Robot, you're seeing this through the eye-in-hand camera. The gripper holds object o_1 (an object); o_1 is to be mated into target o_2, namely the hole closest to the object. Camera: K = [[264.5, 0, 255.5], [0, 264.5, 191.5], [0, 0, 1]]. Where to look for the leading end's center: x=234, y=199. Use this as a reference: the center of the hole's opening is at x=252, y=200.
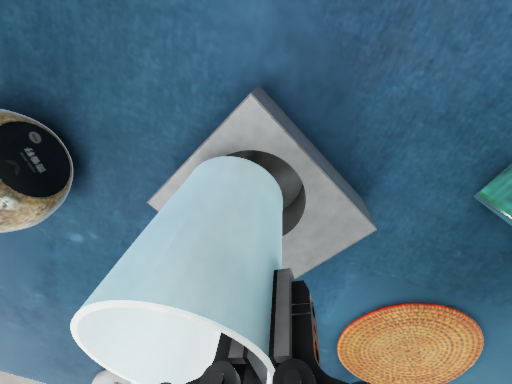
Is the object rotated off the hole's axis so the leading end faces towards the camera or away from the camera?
Towards
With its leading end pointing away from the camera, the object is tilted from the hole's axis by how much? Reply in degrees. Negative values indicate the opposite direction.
-9
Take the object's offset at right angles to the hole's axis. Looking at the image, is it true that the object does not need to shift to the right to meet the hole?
No
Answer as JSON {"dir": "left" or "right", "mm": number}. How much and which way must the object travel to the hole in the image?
{"dir": "right", "mm": 12.4}
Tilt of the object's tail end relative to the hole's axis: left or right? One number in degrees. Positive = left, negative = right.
1
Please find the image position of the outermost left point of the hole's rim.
x=202, y=185
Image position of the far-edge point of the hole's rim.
x=239, y=240
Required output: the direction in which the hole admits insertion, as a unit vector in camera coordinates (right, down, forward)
[0.11, -0.46, 0.88]
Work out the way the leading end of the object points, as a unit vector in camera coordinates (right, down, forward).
[0.16, -0.58, 0.80]
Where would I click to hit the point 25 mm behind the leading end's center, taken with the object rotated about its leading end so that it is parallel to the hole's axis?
x=226, y=219
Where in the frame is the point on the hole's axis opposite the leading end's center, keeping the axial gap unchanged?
x=251, y=205
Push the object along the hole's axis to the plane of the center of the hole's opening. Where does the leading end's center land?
x=236, y=194
